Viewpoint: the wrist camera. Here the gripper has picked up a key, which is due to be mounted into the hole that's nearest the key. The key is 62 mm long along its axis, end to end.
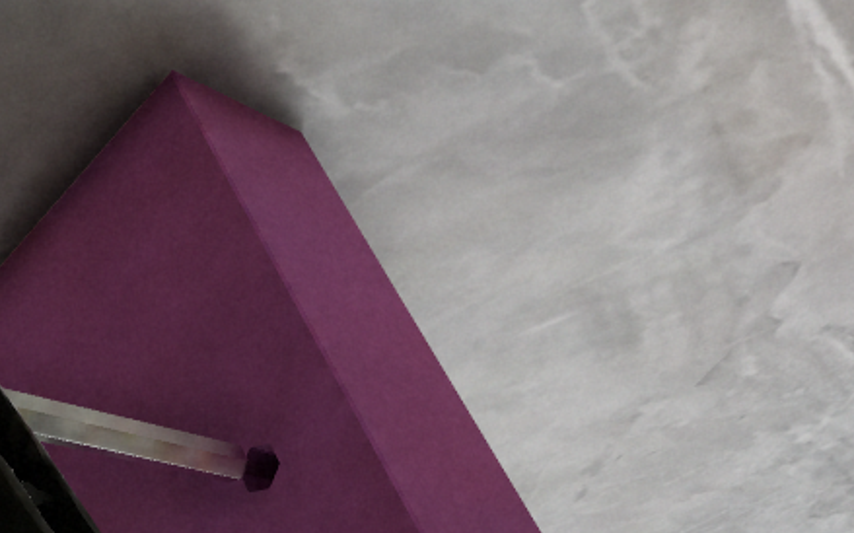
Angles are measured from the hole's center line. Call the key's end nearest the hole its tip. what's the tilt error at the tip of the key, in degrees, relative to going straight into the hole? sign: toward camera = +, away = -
+5°
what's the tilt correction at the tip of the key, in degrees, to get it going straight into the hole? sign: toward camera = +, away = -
-5°
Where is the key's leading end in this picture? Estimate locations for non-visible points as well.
(237, 464)
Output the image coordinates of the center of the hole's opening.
(259, 468)
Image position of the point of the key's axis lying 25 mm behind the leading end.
(61, 421)
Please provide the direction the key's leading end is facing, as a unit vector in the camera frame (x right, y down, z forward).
[0.74, 0.23, 0.63]
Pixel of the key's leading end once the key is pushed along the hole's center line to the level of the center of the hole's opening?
(257, 469)
